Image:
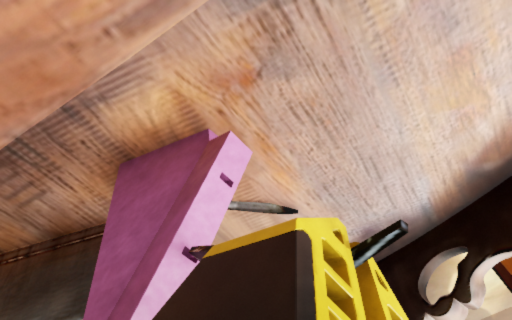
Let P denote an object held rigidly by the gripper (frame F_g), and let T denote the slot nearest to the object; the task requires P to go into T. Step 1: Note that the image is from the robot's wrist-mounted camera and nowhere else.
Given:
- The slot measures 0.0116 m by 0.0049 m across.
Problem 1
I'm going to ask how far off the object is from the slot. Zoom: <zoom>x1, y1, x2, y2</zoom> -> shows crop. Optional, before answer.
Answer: <zoom>150, 220, 250, 320</zoom>
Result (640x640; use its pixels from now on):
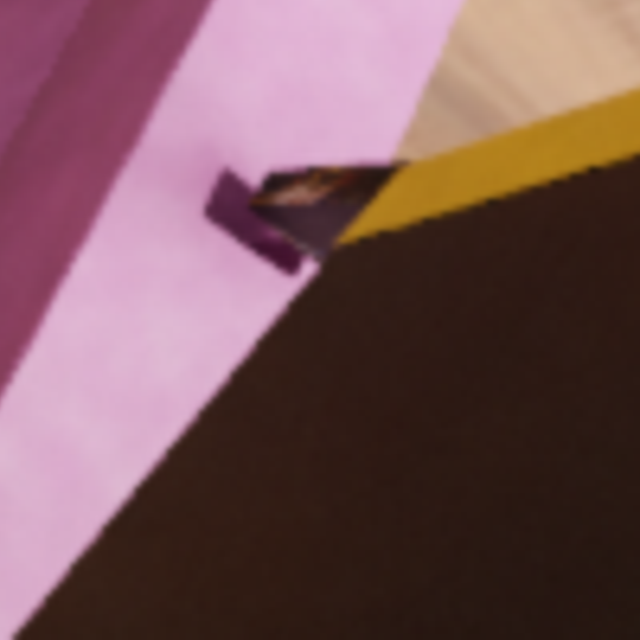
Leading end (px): [293, 217]
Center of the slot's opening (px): [259, 224]
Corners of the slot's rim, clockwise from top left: [223, 165], [318, 233], [295, 281], [199, 214]
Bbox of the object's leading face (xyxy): [243, 169, 342, 265]
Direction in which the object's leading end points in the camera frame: [-0.53, 0.18, 0.83]
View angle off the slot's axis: 34°
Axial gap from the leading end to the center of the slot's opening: 4 mm
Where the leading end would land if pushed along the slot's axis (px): [265, 221]
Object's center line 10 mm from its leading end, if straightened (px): [360, 208]
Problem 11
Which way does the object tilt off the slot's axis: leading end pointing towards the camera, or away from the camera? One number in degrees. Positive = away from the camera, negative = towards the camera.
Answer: 12
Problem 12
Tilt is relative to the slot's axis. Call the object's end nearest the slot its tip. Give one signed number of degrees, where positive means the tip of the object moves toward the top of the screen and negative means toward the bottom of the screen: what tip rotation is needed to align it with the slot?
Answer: -5
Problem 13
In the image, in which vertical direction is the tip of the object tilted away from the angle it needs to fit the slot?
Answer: Up
